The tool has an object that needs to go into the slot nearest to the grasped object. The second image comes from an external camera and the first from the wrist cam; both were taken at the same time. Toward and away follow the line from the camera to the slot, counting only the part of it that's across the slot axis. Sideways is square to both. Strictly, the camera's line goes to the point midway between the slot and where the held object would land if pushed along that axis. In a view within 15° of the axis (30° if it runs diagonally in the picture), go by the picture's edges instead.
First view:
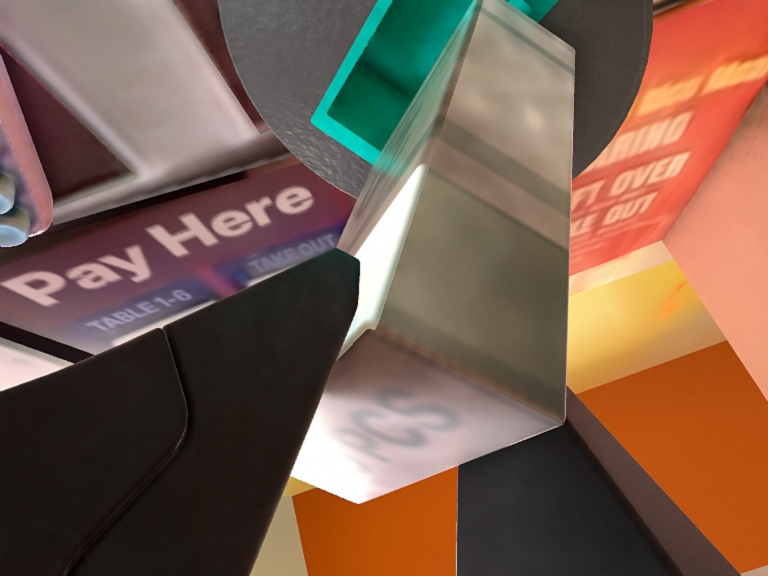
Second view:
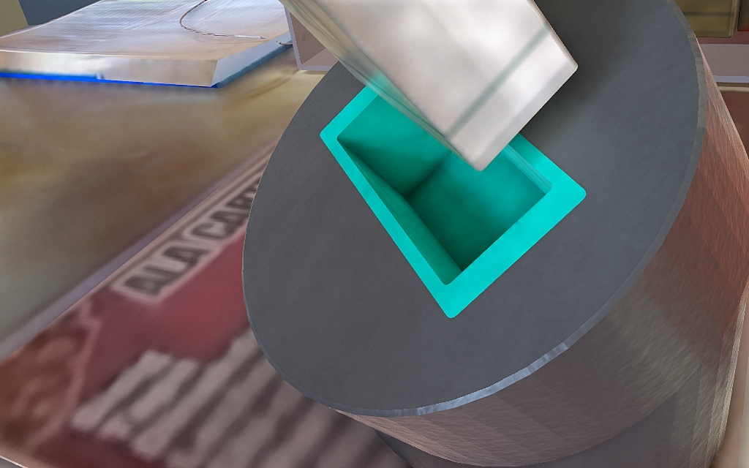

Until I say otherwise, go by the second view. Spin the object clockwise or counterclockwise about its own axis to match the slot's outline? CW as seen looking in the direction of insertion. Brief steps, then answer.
Across its leading end, its midline runs from (408, 118) to (491, 27)
Matched to the slot, that would run from (406, 116) to (494, 28)
So it's rolled about 5° counterclockwise
Answer: Clockwise
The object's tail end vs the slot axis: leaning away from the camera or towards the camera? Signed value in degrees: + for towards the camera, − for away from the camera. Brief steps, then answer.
Leading end at (449, 73)
10 mm back along its center line: (420, 39)
If it were straight, that would be at (421, 40)
The difference has a component of 2.3 px away from the camera
At about 3.04 px/mm, that's 2.3 / 3.04 = 0.8 mm
Its tail end leans asin(0.8 / 10) = 5° that way, so its leading end points towards the camera
Answer: -5
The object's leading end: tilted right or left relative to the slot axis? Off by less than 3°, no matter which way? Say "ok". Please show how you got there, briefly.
Leading end at (449, 73)
10 mm back along its center line: (420, 39)
If it were straight, that would be at (421, 40)
The difference has a component of 0.2 px left
At about 5.51 px/mm, that's 0.2 / 5.51 = 0.0 mm
Its tail end leans asin(0.0 / 10) = 0° that way
Answer: ok
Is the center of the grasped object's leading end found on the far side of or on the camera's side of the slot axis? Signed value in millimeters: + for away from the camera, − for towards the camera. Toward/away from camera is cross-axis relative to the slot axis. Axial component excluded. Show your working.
The second view: leading end at (449, 73), slot at (427, 158)
The first view: leading end at (458, 118), slot at (413, 69)
Let g be the gap along the axis, d the offset away from the second view's camera, and s the offset to the right in the second view
s ≈ 14.6 mm
In the second view it looks 8.6 mm out along the axis: 0.75 g + 0.66 d - 0.04 s = 8.6
In the first view it looks 4.9 mm out along the axis: 0.54 g - 0.83 d + 0.16 s = 4.9
Solving: g = 9.5 mm, d = 3.1 mm
Answer: 3.1
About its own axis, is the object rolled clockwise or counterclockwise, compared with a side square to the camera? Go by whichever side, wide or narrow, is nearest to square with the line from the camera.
Counterclockwise
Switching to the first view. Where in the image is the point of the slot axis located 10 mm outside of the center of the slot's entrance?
(403, 91)
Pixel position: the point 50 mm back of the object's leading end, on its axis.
(414, 264)
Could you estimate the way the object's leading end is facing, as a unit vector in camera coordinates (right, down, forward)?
[0.25, -0.75, 0.62]
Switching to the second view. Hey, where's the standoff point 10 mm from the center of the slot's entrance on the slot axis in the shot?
(400, 131)
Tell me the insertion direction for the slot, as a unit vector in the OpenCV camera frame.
[0.59, 0.46, 0.67]
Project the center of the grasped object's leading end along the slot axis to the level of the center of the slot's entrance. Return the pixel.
(473, 101)
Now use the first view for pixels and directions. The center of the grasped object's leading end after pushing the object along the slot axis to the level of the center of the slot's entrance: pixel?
(465, 96)
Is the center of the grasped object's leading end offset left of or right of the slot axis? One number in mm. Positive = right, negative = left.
14.9
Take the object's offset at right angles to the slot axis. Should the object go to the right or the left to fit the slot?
It should go to the left.
